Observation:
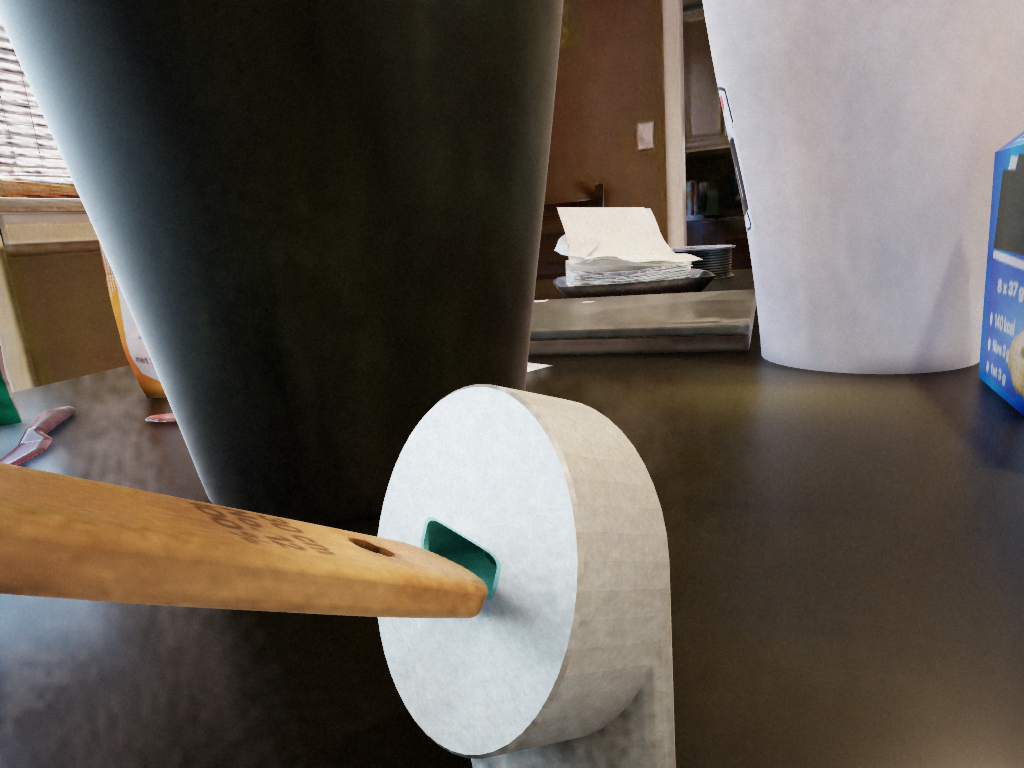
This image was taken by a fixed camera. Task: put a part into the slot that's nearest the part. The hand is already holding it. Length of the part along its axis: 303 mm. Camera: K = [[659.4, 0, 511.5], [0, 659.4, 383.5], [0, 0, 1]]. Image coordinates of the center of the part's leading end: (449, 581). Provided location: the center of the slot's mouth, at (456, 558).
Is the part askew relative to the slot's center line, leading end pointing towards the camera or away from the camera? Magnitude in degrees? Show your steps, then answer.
If it were straight, the part would be seen about 57° from end-on
It's seen about 38° from end-on
Its rear end leans 57 - 38 = 19° towards the camera, so its leading end points away from the camera
Final answer: 19 degrees away

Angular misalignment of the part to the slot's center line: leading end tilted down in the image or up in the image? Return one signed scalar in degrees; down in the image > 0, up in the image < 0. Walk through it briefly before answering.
Leading end at (449, 581)
50 mm back along its center line: (171, 540)
If it were straight, that would be at (109, 588)
The difference has a component of 47.3 px up in the image
At about 8.98 px/mm, that's 47.3 / 8.98 = 5.3 mm
Its rear end leans asin(5.3 / 50) = 6° that way, so its leading end points down in the image
Final answer: 6
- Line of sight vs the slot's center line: 56 degrees
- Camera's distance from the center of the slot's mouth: 11.9 cm
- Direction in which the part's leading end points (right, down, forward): [0.54, 0.32, 0.78]
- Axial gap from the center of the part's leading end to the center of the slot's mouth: 1.9 mm
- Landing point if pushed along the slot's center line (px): (459, 581)
